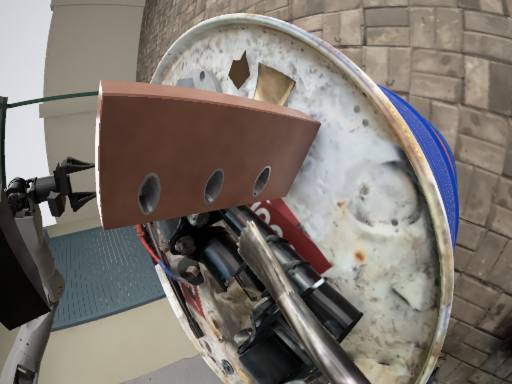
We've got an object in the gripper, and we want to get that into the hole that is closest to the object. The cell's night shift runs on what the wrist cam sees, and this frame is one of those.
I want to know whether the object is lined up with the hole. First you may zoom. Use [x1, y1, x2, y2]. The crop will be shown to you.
[140, 50, 430, 340]
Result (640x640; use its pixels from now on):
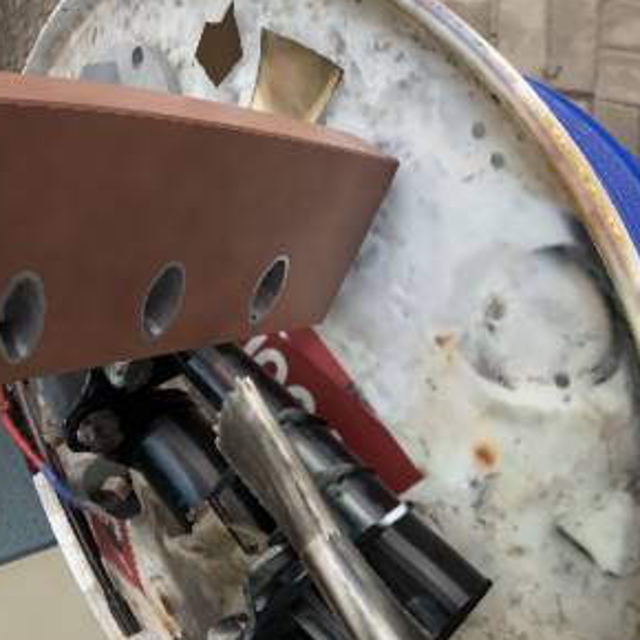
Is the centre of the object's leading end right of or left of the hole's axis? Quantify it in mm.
3 mm left
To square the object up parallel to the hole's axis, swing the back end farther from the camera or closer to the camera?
farther
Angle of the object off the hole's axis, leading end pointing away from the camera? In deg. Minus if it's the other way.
12
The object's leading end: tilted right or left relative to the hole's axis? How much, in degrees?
6° right
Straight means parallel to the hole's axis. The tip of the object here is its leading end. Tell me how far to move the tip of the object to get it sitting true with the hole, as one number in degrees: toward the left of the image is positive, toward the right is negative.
6°
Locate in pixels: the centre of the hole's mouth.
[162, 303]
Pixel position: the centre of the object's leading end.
[230, 410]
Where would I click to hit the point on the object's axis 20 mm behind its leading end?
[285, 494]
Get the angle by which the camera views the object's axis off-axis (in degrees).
52
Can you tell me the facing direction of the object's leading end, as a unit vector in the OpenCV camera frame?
[-0.45, -0.53, 0.71]
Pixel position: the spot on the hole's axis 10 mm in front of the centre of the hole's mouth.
[186, 331]
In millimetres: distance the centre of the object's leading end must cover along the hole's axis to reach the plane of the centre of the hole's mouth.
30 mm
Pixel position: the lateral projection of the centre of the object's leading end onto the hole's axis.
[244, 400]
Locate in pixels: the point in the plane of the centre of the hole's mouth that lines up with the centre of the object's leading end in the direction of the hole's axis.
[149, 310]
